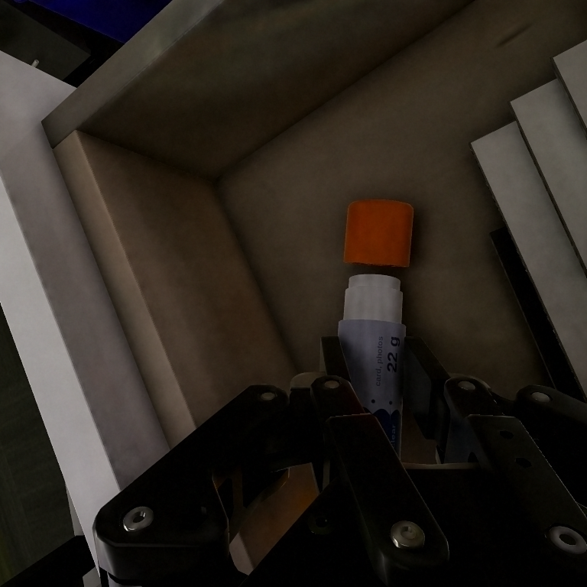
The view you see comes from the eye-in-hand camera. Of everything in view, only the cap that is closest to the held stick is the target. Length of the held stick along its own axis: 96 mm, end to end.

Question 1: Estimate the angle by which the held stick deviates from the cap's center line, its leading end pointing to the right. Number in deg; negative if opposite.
-1
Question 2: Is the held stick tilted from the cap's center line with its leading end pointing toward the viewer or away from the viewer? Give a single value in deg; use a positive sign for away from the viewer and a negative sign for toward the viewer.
14
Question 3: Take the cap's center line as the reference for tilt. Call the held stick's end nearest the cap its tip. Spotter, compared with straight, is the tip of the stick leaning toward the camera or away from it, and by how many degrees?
Away from the camera, 14°
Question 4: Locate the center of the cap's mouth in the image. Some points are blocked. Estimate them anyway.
[375, 264]
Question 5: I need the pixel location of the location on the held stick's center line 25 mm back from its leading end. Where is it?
[370, 341]
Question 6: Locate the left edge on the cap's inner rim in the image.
[346, 262]
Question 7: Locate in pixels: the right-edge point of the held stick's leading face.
[400, 281]
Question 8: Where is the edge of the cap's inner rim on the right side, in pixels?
[405, 266]
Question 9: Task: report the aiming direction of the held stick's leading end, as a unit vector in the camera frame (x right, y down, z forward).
[0.09, -0.98, 0.19]
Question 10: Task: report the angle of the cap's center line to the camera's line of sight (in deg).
89
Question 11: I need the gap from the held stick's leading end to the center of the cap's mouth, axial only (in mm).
6.6
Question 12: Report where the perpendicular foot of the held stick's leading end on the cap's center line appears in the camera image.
[374, 280]
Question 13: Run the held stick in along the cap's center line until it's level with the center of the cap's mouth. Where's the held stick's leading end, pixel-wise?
[375, 264]
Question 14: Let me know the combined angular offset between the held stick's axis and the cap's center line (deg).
14
